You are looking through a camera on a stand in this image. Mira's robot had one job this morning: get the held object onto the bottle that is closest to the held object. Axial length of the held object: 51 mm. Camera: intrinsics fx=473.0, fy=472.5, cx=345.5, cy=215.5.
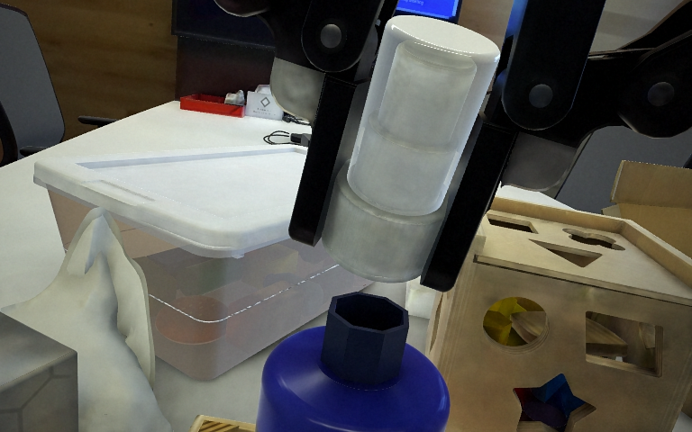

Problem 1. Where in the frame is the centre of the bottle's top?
(369, 311)
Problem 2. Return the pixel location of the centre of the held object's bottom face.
(376, 242)
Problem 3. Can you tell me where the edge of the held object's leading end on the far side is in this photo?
(384, 211)
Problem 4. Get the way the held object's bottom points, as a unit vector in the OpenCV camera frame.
[-0.21, 0.78, 0.59]
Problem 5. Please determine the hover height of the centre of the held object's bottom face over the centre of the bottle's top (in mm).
19.1
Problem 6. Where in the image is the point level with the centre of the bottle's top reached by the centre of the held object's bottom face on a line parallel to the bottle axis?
(363, 312)
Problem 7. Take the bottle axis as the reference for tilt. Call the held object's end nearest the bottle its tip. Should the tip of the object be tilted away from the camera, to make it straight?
No
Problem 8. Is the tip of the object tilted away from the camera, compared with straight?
Yes
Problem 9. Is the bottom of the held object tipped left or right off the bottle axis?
left
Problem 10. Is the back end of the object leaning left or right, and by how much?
Right, 6°
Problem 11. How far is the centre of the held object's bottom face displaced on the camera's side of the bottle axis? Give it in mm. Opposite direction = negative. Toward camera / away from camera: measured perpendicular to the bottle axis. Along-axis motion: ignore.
1.1
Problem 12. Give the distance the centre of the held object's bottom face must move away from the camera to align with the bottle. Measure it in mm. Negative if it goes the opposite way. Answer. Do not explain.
1.1
